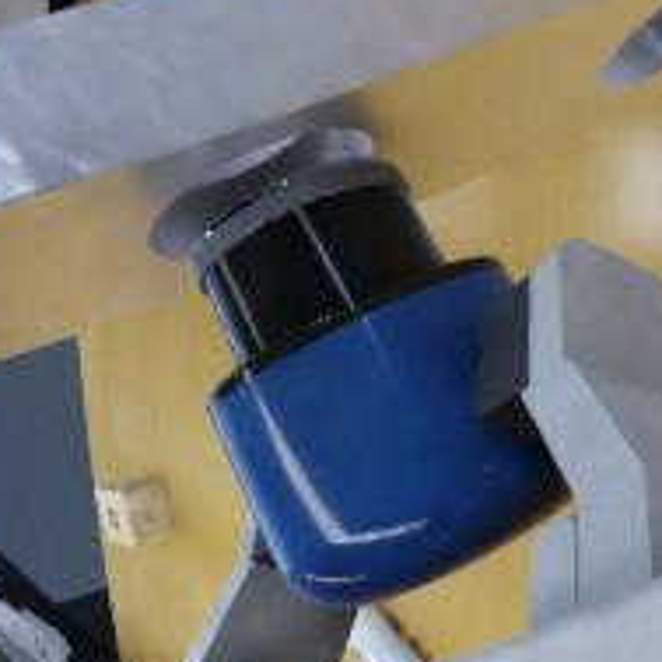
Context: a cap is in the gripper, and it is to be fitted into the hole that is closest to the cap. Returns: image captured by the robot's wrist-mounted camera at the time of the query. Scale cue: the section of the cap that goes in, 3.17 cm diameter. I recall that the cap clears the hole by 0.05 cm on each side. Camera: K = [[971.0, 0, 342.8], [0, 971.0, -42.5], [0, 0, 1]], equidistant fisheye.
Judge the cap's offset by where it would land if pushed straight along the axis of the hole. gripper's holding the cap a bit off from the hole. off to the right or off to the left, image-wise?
to the right
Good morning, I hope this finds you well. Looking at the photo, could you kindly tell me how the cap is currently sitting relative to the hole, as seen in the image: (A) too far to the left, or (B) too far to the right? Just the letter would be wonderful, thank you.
B
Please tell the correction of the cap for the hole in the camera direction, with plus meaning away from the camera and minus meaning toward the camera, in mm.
-5 mm
